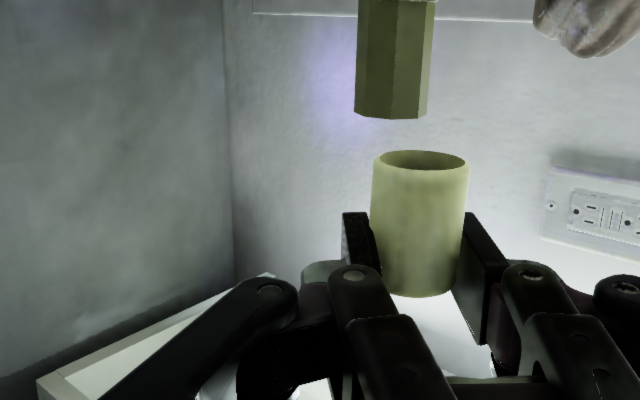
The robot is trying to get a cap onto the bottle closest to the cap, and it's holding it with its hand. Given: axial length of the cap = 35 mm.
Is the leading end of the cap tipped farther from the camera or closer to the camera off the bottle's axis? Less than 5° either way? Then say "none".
none
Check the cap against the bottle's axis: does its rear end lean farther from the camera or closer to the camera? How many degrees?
closer, 0.2°
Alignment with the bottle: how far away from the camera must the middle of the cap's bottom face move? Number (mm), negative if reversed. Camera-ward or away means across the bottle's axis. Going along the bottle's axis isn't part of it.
19.9
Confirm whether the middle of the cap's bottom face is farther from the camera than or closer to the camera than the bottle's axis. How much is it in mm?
closer, 19.9 mm
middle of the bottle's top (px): [389, 113]
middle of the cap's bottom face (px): [421, 159]
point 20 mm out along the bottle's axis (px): [385, 179]
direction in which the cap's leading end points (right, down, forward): [0.02, -0.95, -0.31]
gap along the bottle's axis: 8.2 mm
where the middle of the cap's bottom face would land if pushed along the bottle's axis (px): [424, 128]
